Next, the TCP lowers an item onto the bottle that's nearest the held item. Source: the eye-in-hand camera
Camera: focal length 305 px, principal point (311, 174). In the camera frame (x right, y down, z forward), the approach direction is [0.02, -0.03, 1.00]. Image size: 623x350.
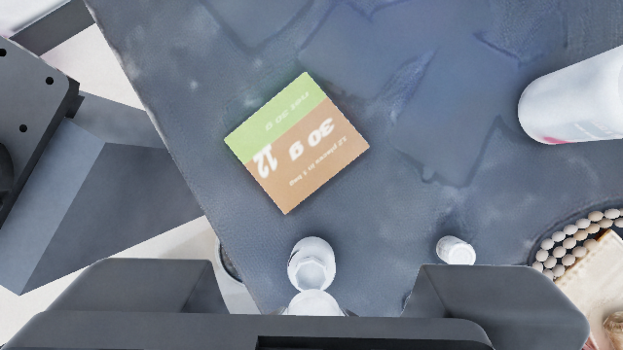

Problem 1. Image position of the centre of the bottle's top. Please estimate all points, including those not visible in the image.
(310, 277)
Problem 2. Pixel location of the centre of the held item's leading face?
(313, 315)
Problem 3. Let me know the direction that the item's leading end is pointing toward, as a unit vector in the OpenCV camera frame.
[0.02, 0.01, 1.00]
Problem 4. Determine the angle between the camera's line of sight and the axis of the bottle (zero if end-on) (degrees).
20°
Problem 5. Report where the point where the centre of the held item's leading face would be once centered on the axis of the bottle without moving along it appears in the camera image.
(308, 301)
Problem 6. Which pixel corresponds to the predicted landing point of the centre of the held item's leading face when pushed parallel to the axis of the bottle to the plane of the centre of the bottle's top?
(314, 288)
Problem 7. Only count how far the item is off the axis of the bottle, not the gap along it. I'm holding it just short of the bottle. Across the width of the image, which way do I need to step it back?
To the left.
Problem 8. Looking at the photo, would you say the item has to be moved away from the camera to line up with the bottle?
No
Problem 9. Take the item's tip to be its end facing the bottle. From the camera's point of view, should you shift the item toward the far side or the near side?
The near side
